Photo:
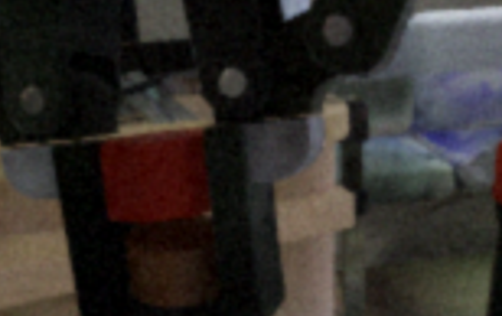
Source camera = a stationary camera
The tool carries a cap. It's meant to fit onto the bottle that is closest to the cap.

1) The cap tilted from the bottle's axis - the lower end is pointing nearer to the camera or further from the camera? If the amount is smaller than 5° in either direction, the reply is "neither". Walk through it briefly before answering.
If it were straight, the cap would be seen about 71° from end-on
It's seen about 79° from end-on
Its rear end leans 79 - 71 = 8° further from the camera, so its lower end points nearer to the camera
So: nearer
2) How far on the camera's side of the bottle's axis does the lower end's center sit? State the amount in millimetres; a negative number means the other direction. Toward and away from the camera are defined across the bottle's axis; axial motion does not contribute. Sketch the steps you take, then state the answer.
Lower end at [172, 207], bottle at [177, 232]
Gap along the axis ≈ 4.4 mm
Pushed straight on, it lands at [175, 229]
Its miss has a component of 3.1 px further from the camera
Scale that way ≈ 1.81 px/mm
Offset = 3.1 / 1.81 = 1.7 mm
So: -1.7
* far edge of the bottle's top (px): [175, 214]
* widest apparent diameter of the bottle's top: 106 px
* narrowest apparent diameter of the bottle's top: 37 px
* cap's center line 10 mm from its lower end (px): [164, 156]
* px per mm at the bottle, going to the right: 5.2
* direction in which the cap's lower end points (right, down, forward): [0.10, 0.96, 0.25]
